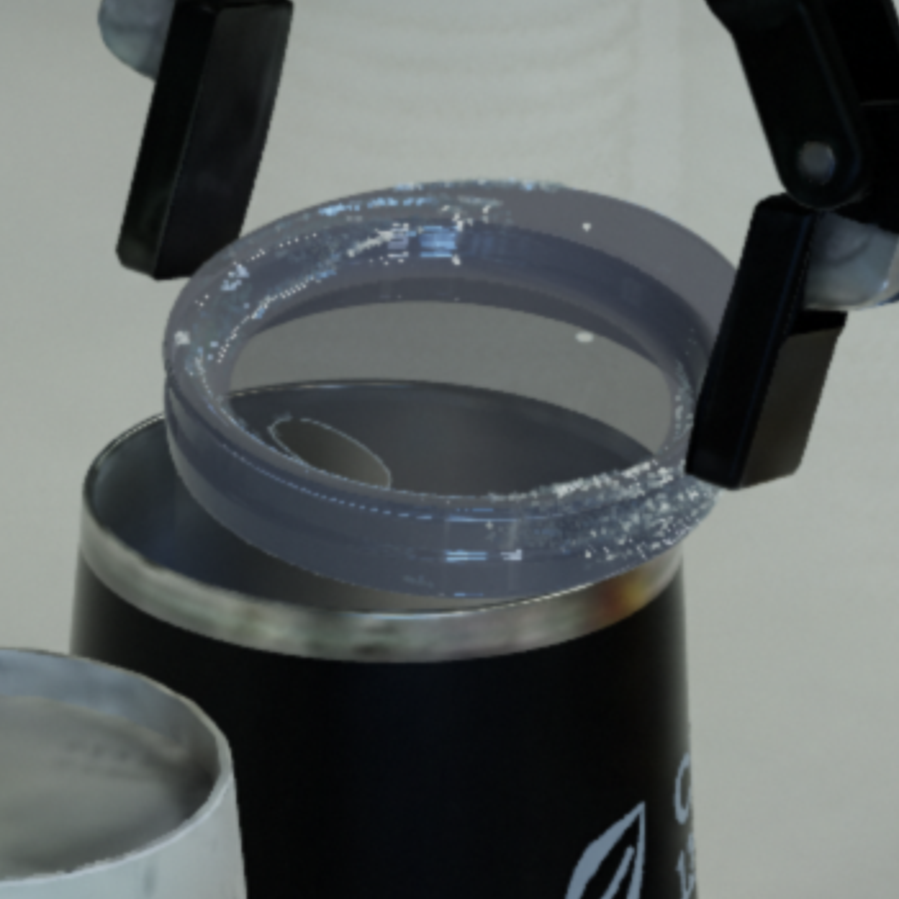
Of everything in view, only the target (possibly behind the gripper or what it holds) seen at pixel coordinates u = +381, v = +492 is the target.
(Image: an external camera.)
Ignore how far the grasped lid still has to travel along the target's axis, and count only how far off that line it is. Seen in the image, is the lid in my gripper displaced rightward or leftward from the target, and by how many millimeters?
Rightward, 8.9 mm
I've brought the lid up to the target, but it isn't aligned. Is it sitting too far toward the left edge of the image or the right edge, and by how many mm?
The right edge, 8.9 mm
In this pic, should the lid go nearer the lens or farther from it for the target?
Farther
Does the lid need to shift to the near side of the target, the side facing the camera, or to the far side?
far
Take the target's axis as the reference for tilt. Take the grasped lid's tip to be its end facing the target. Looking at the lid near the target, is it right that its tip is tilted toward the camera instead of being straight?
No
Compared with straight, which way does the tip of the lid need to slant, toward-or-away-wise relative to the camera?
Toward the camera
